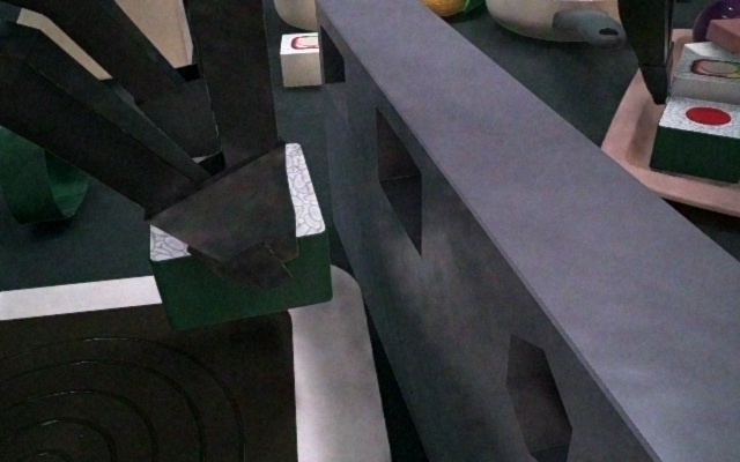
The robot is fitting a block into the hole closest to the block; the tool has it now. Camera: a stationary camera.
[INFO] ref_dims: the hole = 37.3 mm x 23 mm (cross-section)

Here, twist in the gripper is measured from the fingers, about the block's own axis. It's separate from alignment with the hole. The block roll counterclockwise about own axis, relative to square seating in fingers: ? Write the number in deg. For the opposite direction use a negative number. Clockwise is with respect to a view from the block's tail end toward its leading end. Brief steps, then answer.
Across its leading end, its midline runs from (313, 182) to (319, 250)
Square in the fingers, that would run from (312, 179) to (321, 254)
So it's rolled about 9° clockwise
Answer: -9
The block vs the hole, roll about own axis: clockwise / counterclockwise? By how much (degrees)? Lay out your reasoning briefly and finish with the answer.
Across its leading end, its midline runs from (313, 182) to (319, 250)
Matched to the hole, that would run from (312, 180) to (320, 253)
So it's rolled about 7° clockwise
Answer: Clockwise, 7°
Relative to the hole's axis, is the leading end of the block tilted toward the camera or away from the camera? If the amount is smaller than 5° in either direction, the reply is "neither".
neither
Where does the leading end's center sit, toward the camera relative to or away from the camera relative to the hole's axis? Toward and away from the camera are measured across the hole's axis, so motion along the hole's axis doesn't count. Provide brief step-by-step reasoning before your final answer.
Leading end at (316, 218), hole at (397, 177)
Gap along the axis ≈ 20.5 mm
Pushed straight in, it lands at (399, 204)
Its miss has a component of 2.3 px away from the camera
Scale that way ≈ 0.98 px/mm
Offset = 2.3 / 0.98 = 2.3 mm
Answer: Away
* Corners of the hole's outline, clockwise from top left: (375, 103), (421, 171), (421, 260), (378, 182)
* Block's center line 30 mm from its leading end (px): (189, 239)
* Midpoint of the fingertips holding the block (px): (264, 212)
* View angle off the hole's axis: 76°
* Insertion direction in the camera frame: [0.97, -0.17, 0.19]
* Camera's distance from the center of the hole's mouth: 16.3 cm
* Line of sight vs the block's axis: 85°
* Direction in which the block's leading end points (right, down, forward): [0.97, -0.17, 0.17]
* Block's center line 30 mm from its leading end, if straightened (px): (188, 240)
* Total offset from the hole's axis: 6.8 mm
